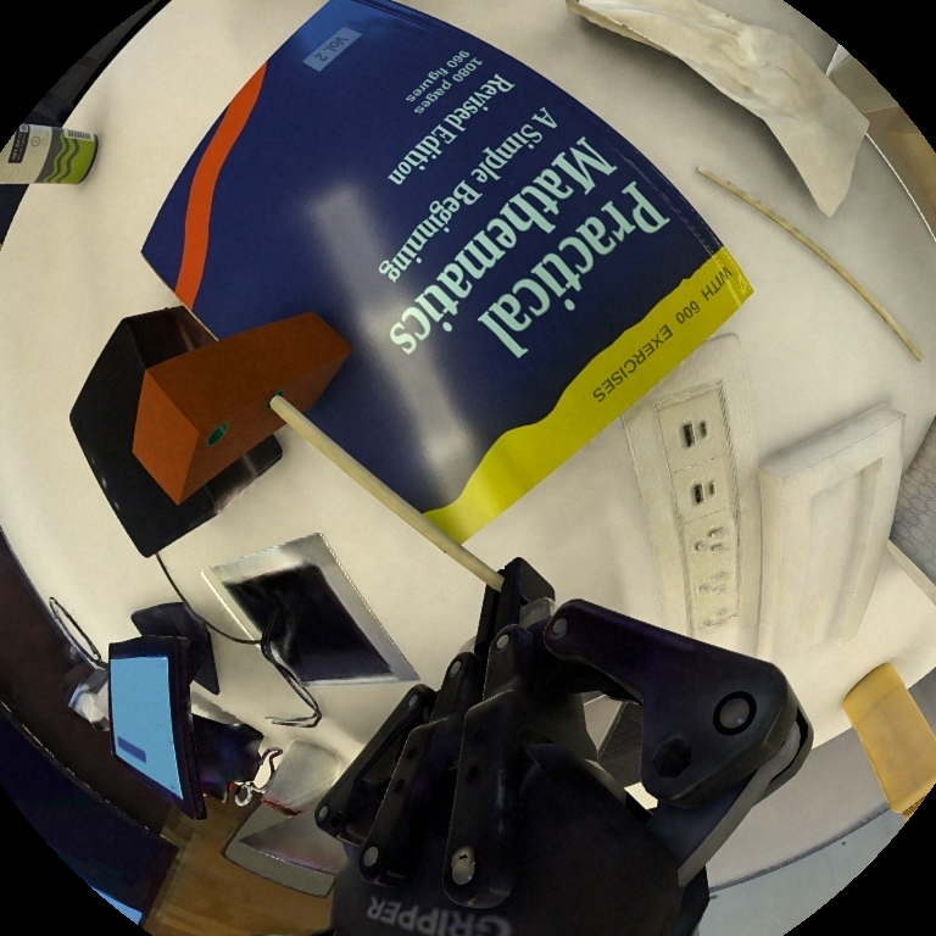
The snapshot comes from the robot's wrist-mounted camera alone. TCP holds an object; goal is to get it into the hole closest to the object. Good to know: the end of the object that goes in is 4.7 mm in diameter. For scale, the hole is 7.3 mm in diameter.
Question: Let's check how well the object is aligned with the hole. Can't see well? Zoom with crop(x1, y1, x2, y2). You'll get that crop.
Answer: crop(230, 350, 360, 480)
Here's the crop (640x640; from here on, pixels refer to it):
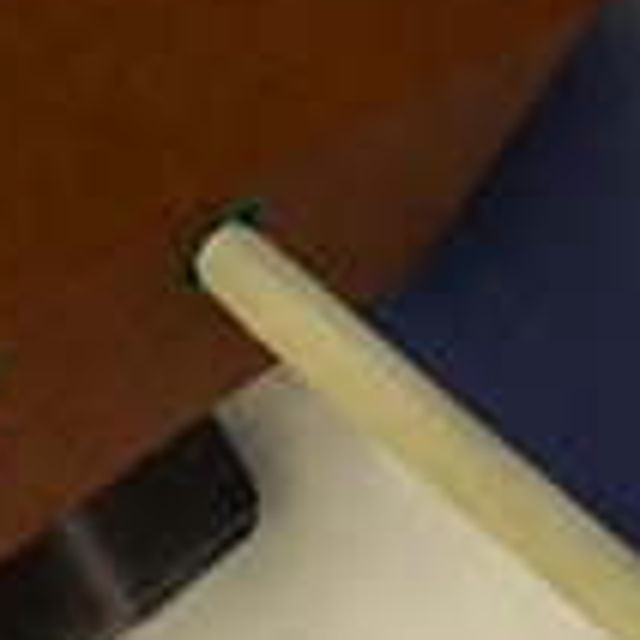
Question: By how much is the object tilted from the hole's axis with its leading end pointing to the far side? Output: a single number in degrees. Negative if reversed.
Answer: -3.4
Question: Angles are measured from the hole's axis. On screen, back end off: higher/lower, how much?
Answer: Higher, 2.9°
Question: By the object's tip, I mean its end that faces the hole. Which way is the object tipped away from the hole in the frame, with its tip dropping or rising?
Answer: dropping
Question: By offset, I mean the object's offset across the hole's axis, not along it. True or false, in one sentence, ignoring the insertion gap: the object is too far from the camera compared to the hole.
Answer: False, it is not too far from the camera.
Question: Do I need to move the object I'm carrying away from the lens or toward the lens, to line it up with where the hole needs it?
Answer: I need to move it away from the lens.
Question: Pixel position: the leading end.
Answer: (213, 244)
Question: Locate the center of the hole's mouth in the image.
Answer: (219, 245)
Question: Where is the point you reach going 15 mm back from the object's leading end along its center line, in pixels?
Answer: (397, 405)
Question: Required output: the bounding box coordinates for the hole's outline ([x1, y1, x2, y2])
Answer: [178, 201, 260, 288]
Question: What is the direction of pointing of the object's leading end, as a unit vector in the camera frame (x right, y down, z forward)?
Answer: [-0.73, -0.64, -0.26]
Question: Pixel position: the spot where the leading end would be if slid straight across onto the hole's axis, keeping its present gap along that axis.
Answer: (243, 268)
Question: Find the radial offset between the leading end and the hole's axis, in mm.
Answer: 9
